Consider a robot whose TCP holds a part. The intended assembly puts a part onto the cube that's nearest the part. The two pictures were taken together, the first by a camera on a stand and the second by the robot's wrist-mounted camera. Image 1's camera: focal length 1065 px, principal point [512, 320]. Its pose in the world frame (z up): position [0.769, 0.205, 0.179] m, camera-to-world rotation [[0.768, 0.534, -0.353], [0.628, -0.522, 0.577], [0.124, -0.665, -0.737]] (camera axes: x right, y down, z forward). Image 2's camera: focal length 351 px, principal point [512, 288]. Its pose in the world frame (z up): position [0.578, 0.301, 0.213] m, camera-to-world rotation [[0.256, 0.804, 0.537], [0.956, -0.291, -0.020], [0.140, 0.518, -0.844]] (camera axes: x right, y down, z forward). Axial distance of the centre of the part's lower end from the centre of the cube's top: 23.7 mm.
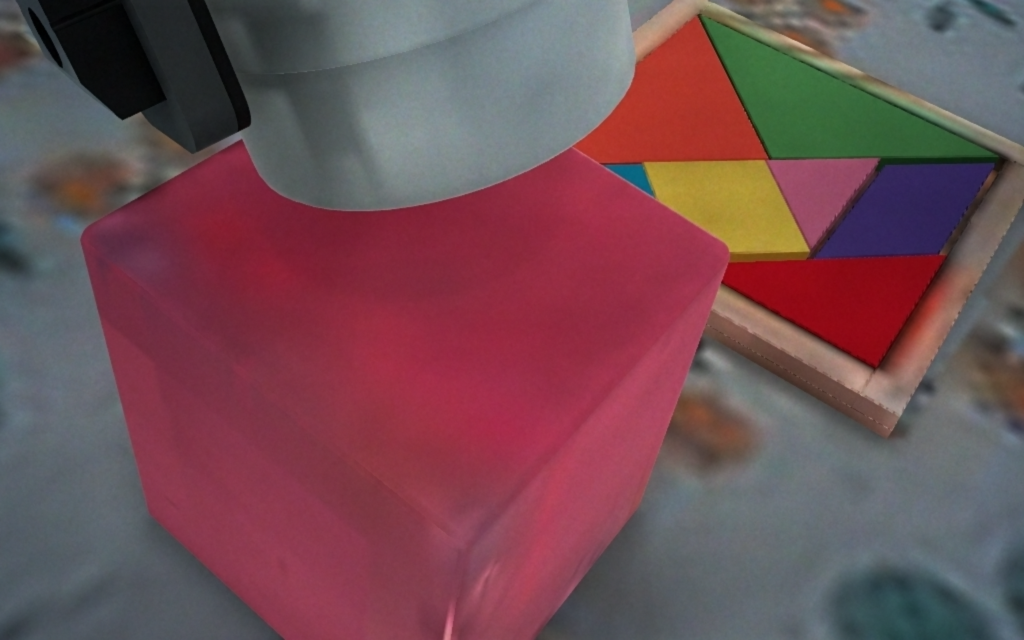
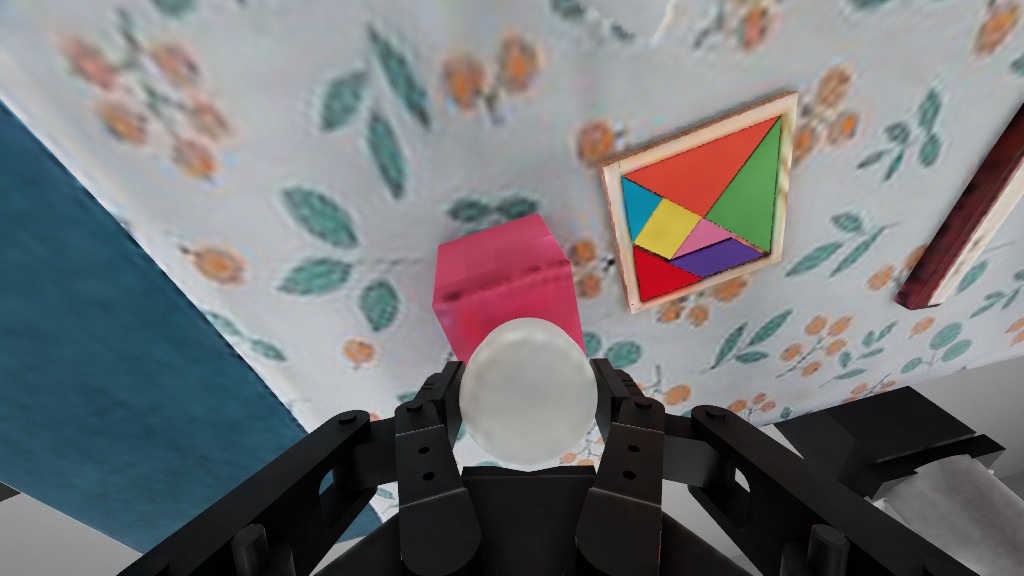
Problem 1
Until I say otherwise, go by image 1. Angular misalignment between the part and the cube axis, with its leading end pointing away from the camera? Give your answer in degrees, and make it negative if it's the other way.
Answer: -13
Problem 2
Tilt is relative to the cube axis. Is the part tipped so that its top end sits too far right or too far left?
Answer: left
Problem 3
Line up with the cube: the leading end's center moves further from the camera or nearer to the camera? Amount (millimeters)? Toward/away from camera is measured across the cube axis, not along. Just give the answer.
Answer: 0.0 mm
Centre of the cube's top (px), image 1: [428, 240]
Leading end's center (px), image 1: [444, 107]
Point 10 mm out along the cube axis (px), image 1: [433, 188]
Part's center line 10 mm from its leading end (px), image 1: [421, 34]
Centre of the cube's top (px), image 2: [518, 338]
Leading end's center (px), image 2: [526, 371]
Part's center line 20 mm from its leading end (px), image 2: [526, 390]
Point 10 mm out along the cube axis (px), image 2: [521, 351]
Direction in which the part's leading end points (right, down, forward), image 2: [0.04, -0.16, 0.99]
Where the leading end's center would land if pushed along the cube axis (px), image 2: [518, 338]
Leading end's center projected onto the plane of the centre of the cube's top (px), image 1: [431, 240]
